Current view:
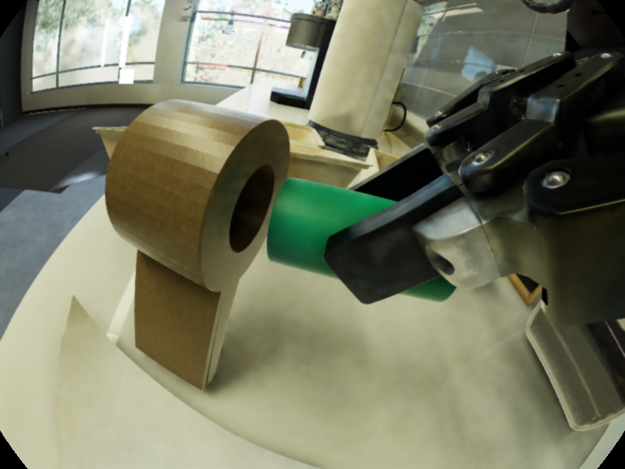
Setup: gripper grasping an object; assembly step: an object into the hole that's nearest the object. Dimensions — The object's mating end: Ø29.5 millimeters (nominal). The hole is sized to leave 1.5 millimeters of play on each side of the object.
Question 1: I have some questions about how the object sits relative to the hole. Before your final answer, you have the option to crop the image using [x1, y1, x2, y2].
[180, 140, 350, 310]
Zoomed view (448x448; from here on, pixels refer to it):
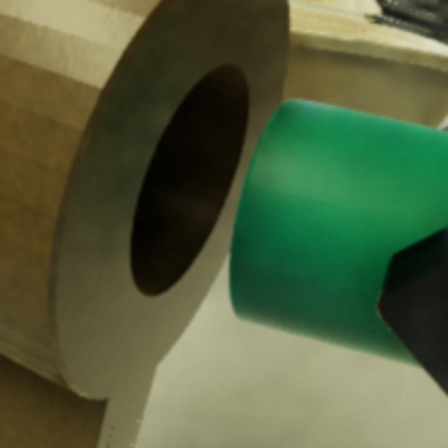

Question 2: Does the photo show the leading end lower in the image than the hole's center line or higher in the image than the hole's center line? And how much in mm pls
0 mm

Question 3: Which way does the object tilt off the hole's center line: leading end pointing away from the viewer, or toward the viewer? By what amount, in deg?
Away, 1 degree

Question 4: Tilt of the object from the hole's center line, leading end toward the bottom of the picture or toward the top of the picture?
Down

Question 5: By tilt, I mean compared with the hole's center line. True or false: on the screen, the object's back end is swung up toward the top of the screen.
True

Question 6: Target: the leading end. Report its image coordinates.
(268, 210)

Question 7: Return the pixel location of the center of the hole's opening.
(195, 182)

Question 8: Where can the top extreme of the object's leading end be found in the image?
(296, 100)

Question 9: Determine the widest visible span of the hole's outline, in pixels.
246 px

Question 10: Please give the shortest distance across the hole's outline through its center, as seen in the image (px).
85 px

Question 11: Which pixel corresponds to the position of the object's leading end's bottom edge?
(241, 320)

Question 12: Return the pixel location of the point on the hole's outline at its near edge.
(148, 164)

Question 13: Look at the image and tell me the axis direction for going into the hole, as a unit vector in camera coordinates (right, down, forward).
[-0.93, -0.36, 0.09]

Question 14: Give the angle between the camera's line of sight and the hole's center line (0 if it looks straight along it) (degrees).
70 degrees

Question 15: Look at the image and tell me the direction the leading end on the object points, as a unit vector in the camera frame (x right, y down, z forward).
[-0.97, -0.24, 0.11]

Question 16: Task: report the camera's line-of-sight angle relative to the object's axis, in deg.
76 degrees

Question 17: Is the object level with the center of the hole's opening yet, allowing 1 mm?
No

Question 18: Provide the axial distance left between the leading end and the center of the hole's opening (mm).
11 mm

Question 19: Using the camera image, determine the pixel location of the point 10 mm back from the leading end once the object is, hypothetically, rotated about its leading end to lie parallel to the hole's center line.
(340, 237)

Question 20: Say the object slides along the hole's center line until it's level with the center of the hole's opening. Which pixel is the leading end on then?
(195, 181)

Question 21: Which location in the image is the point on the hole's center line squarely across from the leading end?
(268, 210)
